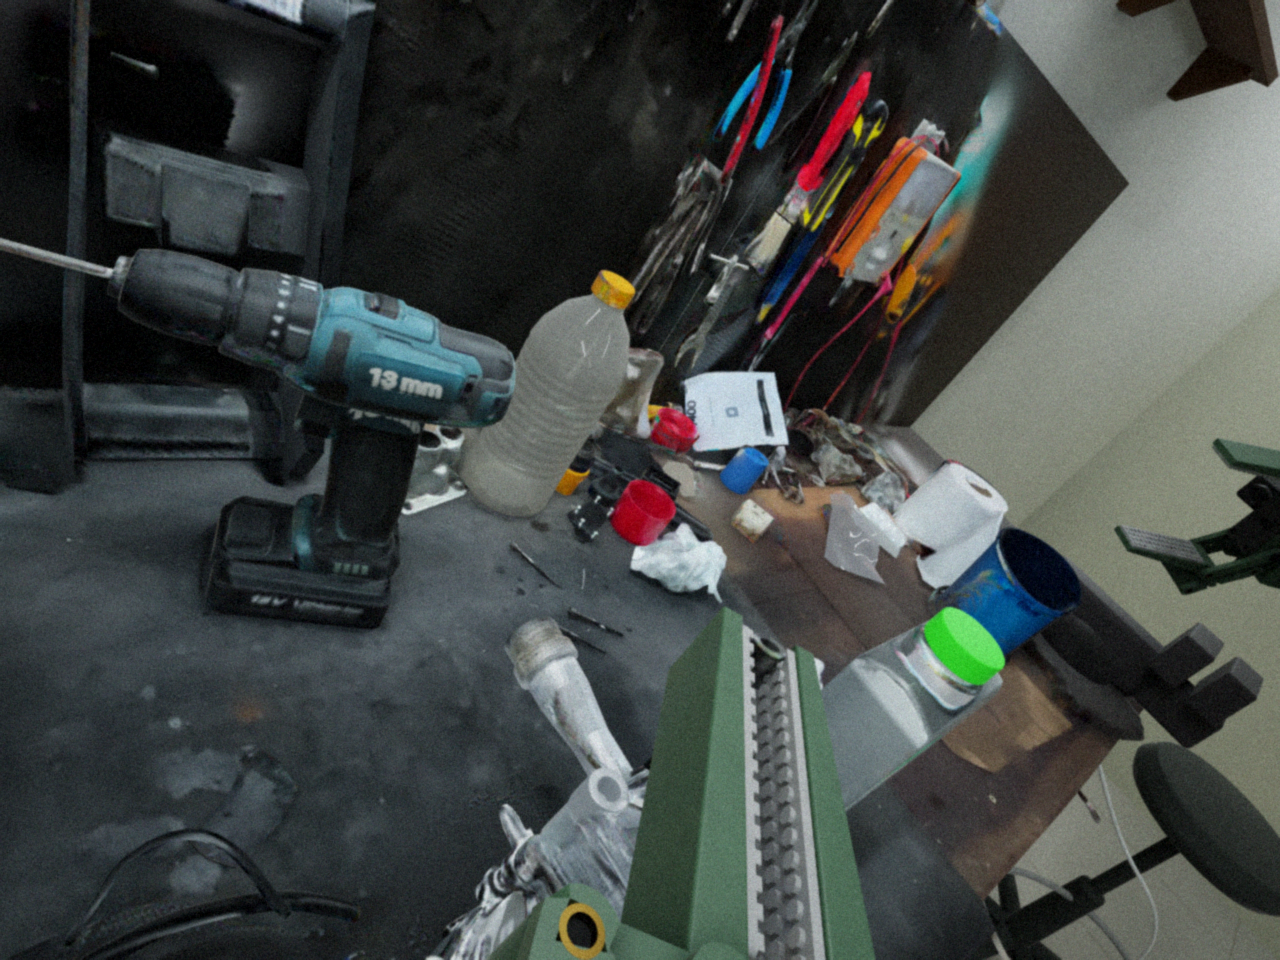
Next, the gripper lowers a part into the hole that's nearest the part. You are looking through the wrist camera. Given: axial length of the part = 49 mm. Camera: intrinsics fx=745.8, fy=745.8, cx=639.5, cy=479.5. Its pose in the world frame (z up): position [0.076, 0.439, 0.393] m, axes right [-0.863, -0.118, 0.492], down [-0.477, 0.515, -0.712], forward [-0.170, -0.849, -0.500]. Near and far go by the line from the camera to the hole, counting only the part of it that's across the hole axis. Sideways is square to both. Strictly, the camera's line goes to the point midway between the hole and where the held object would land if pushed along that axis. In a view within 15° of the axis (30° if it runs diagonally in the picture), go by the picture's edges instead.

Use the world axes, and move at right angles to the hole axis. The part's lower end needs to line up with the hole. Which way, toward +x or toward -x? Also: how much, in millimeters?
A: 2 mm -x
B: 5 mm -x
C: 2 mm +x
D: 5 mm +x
D

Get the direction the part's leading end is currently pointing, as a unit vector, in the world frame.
[0.01, 0.03, -1.00]

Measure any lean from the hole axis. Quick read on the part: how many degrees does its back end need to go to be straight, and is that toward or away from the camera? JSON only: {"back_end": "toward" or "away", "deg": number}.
{"back_end": "toward", "deg": 2}

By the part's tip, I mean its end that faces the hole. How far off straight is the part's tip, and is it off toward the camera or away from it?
2°, toward the camera

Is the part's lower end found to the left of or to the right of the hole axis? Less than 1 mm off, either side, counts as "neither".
right

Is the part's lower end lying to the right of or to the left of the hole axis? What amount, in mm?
right, 4 mm

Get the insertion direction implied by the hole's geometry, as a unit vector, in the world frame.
[0.00, 0.00, -1.00]

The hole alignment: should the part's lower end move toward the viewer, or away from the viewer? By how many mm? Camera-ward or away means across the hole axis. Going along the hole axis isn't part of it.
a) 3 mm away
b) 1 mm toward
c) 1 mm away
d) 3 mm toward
d

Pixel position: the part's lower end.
(652, 769)

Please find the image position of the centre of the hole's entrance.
(609, 788)

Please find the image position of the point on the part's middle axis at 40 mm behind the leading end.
(746, 671)

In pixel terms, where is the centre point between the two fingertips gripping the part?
(739, 673)

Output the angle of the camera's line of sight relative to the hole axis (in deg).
41°

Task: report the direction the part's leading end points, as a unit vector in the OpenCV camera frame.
[-0.50, 0.72, 0.47]

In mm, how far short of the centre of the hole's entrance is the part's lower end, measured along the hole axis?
12 mm

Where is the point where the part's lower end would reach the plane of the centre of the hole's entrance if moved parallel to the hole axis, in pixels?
(628, 794)

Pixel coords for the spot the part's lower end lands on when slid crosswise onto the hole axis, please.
(633, 763)
